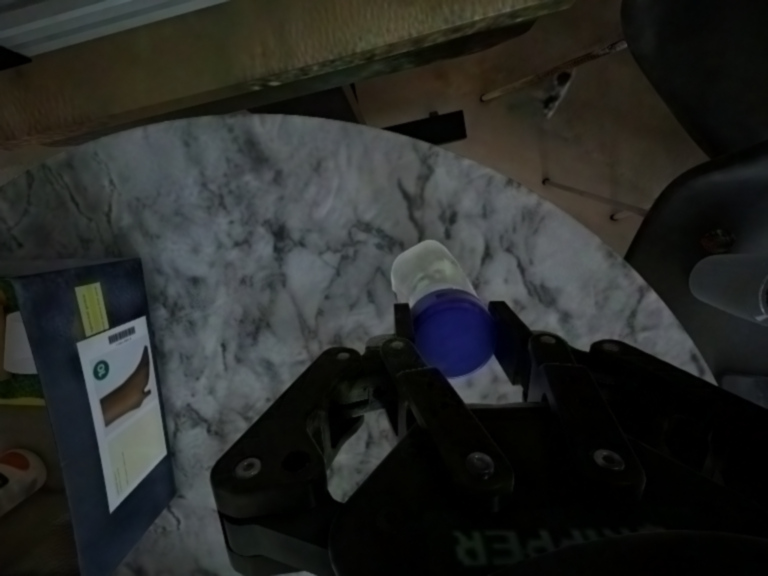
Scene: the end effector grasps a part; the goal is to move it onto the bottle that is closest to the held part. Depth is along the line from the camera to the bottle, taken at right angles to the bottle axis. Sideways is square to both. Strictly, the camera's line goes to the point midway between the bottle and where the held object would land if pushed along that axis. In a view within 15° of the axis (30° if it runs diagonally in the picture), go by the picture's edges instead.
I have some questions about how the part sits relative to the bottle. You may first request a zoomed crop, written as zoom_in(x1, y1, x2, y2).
zoom_in(330, 250, 480, 400)
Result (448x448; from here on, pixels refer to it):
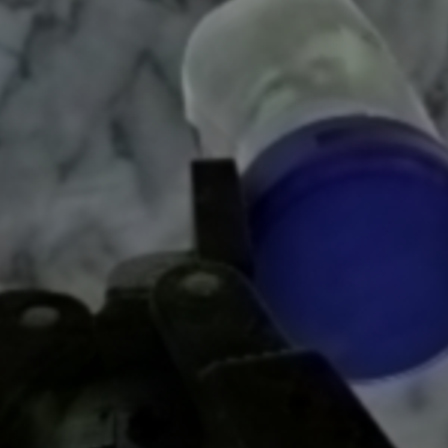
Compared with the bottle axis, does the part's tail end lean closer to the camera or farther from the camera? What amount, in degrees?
farther, 11°
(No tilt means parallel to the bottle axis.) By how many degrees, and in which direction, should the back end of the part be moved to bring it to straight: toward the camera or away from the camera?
11°, toward the camera
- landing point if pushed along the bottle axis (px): (328, 172)
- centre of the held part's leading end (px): (348, 226)
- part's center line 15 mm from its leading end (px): (365, 273)
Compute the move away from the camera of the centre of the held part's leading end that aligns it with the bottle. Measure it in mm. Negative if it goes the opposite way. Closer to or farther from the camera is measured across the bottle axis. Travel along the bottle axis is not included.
+6
